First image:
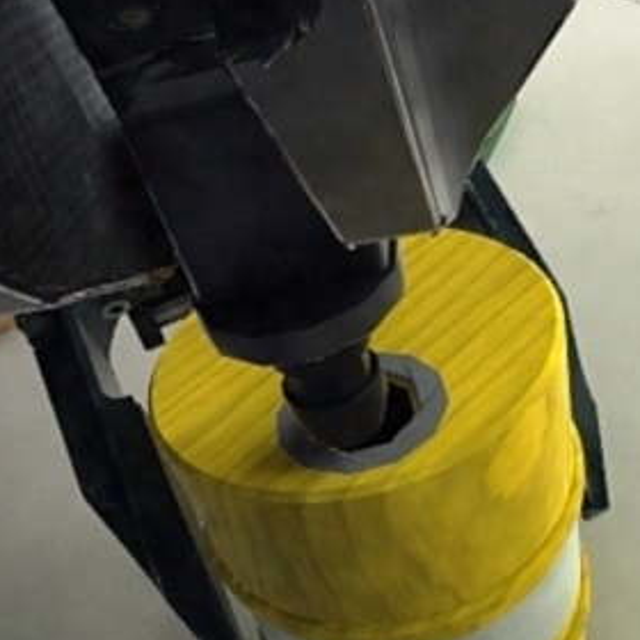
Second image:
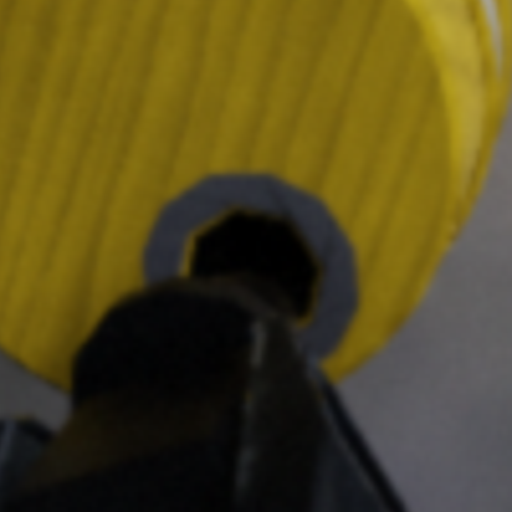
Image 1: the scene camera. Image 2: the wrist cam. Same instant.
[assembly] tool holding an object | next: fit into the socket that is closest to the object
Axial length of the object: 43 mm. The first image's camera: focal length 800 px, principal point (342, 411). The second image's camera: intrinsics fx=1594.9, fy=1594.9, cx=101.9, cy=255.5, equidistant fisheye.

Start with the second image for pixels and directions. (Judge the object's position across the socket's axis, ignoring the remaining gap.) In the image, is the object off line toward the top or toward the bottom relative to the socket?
Toward the bottom
